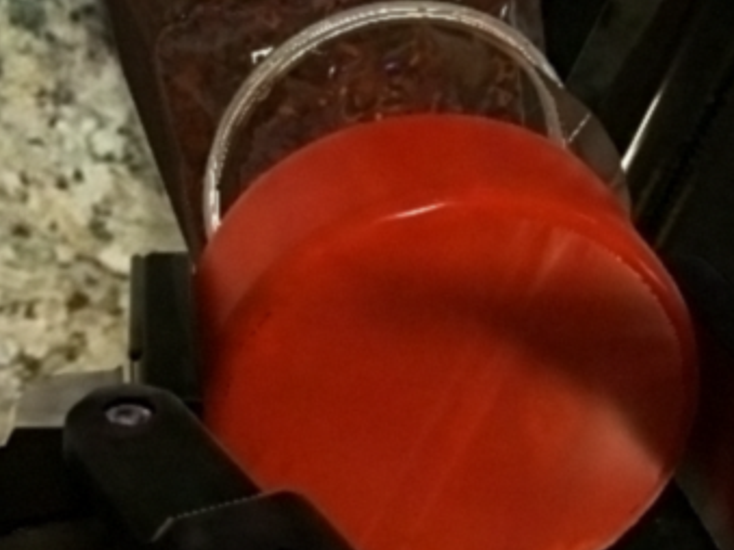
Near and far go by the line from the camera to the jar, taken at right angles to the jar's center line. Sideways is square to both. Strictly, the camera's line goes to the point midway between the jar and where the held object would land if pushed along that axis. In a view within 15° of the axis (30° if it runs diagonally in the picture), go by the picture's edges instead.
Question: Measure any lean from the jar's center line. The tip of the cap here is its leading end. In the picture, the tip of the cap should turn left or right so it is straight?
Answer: left
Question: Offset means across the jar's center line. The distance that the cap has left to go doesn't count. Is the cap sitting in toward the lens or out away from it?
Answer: out
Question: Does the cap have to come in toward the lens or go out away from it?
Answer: in
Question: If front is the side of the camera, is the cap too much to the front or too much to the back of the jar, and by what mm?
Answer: Too much to the back, 1.1 mm.
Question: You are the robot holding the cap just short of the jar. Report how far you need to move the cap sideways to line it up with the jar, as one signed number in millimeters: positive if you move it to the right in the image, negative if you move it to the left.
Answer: +7.8 mm
